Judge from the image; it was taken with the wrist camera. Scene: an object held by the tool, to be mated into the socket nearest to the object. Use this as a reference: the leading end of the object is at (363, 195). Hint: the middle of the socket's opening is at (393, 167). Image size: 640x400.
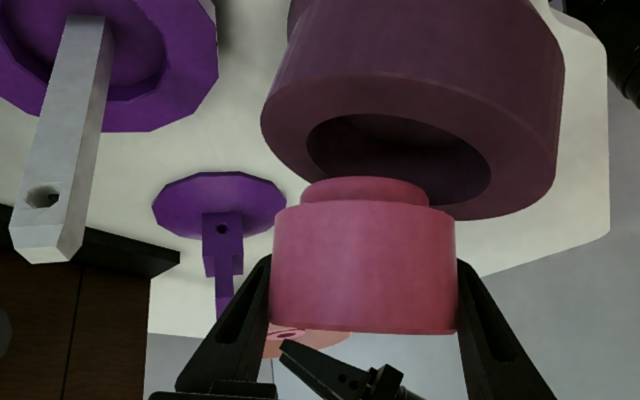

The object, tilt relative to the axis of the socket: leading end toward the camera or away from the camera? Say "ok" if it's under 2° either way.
toward
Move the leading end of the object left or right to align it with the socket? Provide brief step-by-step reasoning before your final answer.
Leading end at (363, 195), socket at (393, 167)
Gap along the axis ≈ 11.3 mm
Pushed straight in, it lands at (369, 172)
Its miss has a component of 21.7 px left
Scale that way ≈ 2.3 px/mm
Offset = 21.7 / 2.3 = 9.4 mm
So: right
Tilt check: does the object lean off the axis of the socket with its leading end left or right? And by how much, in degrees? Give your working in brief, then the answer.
Leading end at (363, 195)
50 mm back along its center line: (360, 312)
If it were straight, that would be at (332, 307)
The difference has a component of 28.5 px right
At about 2.49 px/mm, that's 28.5 / 2.49 = 11.4 mm
Its back end leans asin(11.4 / 50) = 13° that way, so its leading end points left
So: left, 13°
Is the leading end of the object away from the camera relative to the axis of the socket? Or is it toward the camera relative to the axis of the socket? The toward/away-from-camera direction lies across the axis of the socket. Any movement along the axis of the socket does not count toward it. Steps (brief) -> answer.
Leading end at (363, 195), socket at (393, 167)
Gap along the axis ≈ 11.3 mm
Pushed straight in, it lands at (369, 172)
Its miss has a component of 10.7 px away from the camera
Scale that way ≈ 0.98 px/mm
Offset = 10.7 / 0.98 = 10.9 mm
So: away
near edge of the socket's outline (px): (409, 118)
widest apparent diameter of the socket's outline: 188 px
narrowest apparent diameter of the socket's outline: 84 px
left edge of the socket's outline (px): (306, 146)
